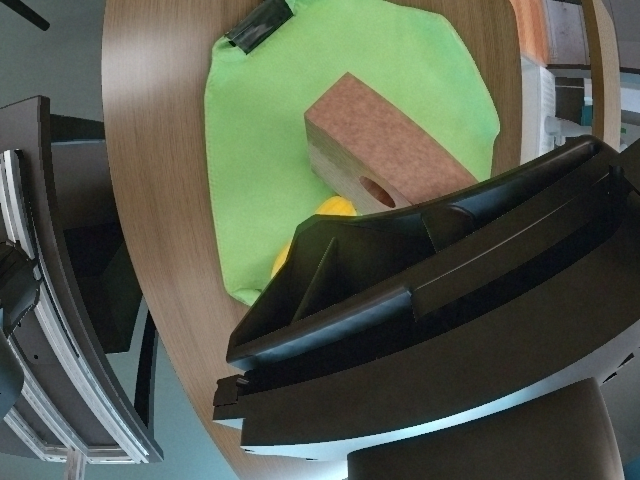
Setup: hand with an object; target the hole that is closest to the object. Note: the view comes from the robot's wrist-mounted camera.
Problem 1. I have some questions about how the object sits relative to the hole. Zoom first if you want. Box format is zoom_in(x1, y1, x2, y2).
zoom_in(310, 140, 410, 240)
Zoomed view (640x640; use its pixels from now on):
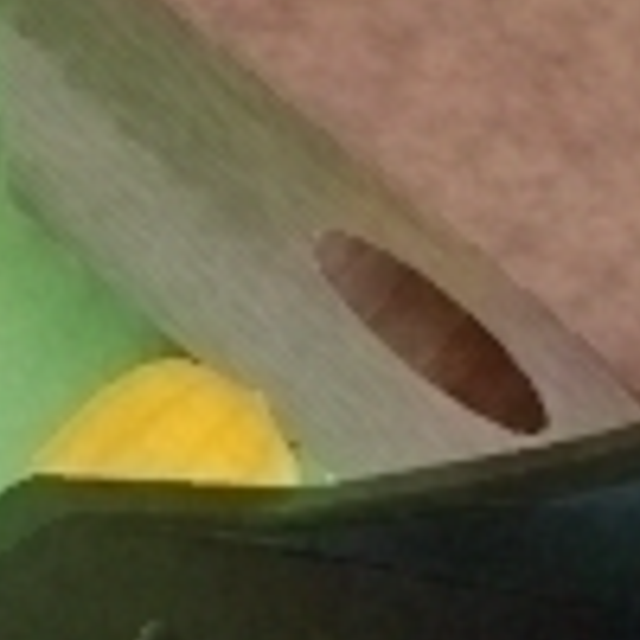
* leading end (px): x=259, y=391
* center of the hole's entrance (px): x=429, y=334
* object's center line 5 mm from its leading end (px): x=215, y=438
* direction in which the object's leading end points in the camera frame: [0.69, -0.72, -0.06]
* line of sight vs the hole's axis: 75°
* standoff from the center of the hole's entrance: 9 mm
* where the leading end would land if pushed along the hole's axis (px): x=334, y=305
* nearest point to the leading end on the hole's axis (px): x=349, y=428
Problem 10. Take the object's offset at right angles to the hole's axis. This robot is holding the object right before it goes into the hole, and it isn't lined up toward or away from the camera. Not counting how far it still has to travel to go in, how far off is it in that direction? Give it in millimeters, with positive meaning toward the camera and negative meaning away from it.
-12 mm
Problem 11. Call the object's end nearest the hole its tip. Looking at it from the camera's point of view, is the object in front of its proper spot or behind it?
behind
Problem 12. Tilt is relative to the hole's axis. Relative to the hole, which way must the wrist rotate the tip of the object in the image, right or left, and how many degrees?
Left, 3 degrees
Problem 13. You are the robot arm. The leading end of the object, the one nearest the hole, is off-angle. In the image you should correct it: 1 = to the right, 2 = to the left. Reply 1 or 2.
2
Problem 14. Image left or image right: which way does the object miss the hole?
Image left
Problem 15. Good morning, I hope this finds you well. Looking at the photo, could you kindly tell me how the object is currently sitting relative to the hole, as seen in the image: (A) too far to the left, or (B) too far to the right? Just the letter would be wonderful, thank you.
A
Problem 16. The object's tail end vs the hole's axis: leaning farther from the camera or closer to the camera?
farther
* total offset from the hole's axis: 13 mm
